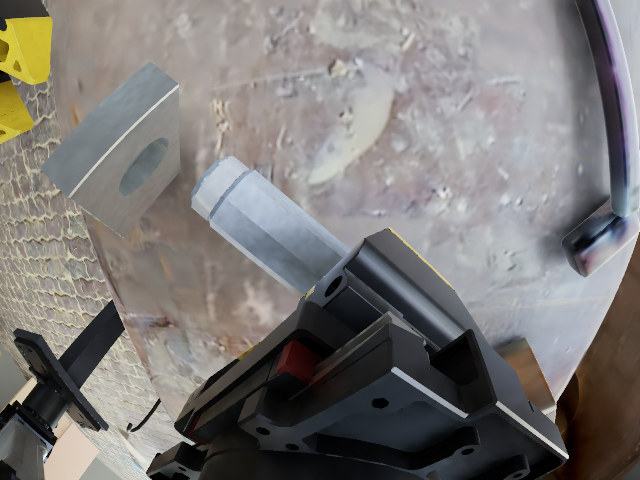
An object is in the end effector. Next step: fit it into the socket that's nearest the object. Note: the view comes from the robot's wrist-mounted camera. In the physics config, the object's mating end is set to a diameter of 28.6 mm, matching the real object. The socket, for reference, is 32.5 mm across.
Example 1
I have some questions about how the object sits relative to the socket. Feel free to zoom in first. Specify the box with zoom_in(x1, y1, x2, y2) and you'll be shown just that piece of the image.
zoom_in(10, 60, 300, 350)
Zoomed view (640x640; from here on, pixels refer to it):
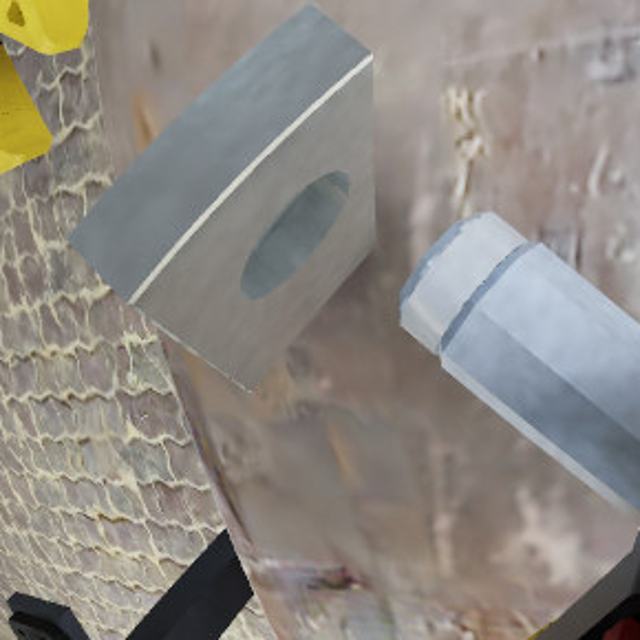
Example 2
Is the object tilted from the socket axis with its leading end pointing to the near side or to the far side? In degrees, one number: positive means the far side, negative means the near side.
4
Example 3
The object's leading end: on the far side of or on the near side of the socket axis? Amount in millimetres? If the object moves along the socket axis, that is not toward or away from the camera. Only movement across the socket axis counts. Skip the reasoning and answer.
1 mm to the near side
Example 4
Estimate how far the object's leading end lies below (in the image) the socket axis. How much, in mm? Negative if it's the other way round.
-15
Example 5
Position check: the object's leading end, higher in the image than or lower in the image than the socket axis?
Higher
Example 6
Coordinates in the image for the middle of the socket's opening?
[296, 236]
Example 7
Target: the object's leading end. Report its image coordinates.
[437, 260]
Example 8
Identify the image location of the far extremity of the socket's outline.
[316, 248]
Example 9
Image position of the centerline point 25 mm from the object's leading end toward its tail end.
[532, 340]
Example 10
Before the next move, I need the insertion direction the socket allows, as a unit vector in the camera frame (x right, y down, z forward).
[-0.75, -0.62, -0.23]
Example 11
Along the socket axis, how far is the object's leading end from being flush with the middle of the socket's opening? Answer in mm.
27 mm
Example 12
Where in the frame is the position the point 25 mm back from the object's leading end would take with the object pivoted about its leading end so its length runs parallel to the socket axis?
[533, 340]
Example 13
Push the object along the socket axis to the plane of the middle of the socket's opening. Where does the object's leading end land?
[340, 178]
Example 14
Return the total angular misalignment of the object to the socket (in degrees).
4
